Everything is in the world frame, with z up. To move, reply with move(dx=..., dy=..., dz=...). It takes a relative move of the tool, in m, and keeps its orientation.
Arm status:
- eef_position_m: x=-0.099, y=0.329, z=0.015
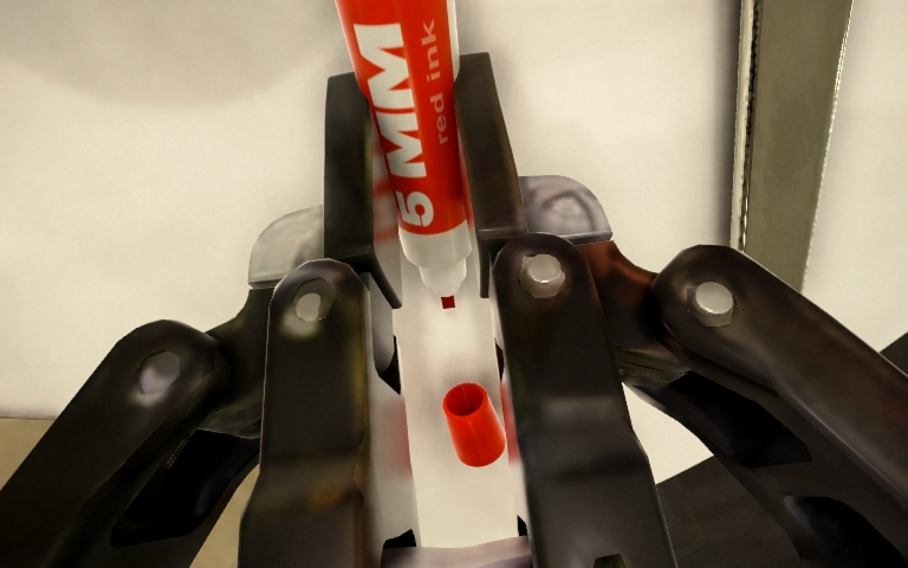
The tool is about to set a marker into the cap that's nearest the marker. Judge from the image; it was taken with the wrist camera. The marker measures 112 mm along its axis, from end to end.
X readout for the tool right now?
-0.099 m
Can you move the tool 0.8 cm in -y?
move(dx=0.000, dy=-0.008, dz=0.000)
